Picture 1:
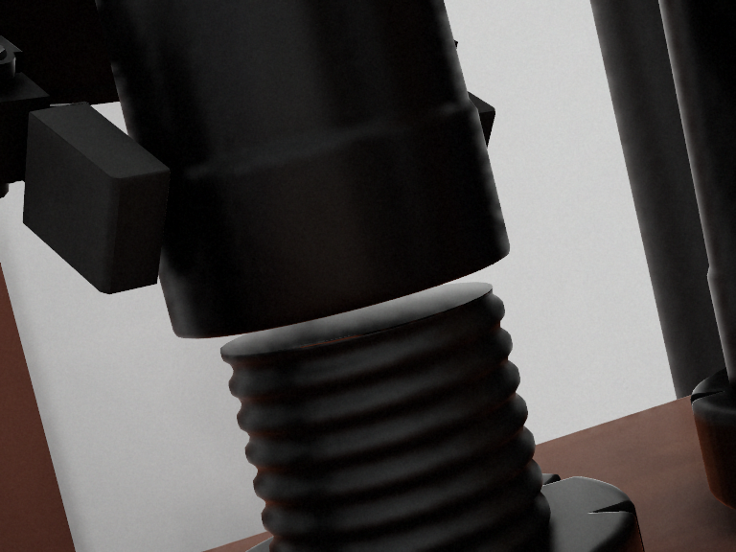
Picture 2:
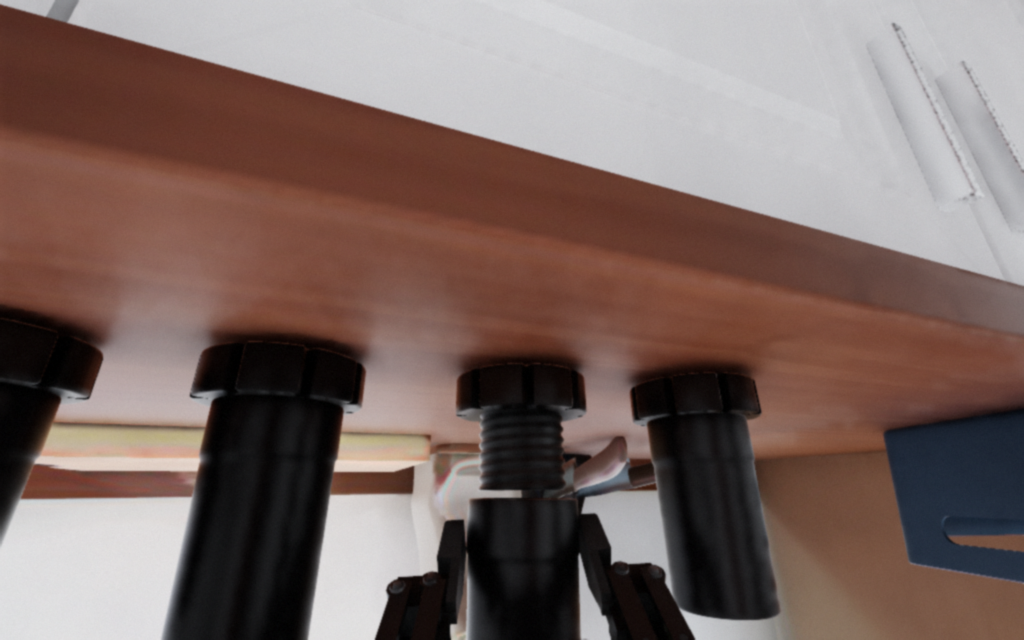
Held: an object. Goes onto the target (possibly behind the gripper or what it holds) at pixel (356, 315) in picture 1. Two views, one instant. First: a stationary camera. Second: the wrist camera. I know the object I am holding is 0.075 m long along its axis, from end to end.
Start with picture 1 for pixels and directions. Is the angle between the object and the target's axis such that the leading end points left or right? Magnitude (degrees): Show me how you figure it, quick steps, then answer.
Leading end at (343, 292)
30 mm back along its center line: (284, 57)
If it were straight, that would be at (287, 57)
The difference has a component of 3.2 px left
At about 8.11 px/mm, that's 3.2 / 8.11 = 0.4 mm
Its tail end leans asin(0.4 / 30) = 1° that way, so its leading end points right
Answer: 1 degree right

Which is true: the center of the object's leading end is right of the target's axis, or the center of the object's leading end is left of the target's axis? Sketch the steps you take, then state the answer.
Leading end at (343, 292), target at (356, 315)
Gap along the axis ≈ 3.0 mm
Pushed straight on, it lands at (348, 315)
Its miss has a component of 7.6 px left
Scale that way ≈ 8.01 px/mm
Offset = 7.6 / 8.01 = 0.9 mm
Answer: left

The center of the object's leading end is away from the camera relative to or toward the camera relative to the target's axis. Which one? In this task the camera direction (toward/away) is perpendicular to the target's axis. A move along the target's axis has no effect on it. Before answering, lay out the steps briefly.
Picture 1: leading end at (343, 292), target at (356, 315)
Picture 2: leading end at (522, 498), target at (521, 490)
Let g be the gap along the axis, d the offset away from picture 1's camera, and s the offset to the right in picture 1
s ≈ -0.9 mm
In picture 1 it looks 3.2 mm out along the axis: 0.99 g + 0.12 d = 3.2
In picture 2 it looks 0.5 mm across the axis (right is positive): 0.63 d + 0.78 s = 0.5
Solving: g = 3.0 mm, d = 1.9 mm
Answer: away
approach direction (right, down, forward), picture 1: [0.23, 0.97, 0.09]
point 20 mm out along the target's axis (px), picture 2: (522, 545)
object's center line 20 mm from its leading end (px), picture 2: (523, 555)
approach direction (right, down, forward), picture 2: [-0.01, -0.93, 0.37]
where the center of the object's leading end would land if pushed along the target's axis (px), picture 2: (522, 490)

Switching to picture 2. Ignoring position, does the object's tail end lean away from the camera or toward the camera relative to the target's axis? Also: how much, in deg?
0 degrees
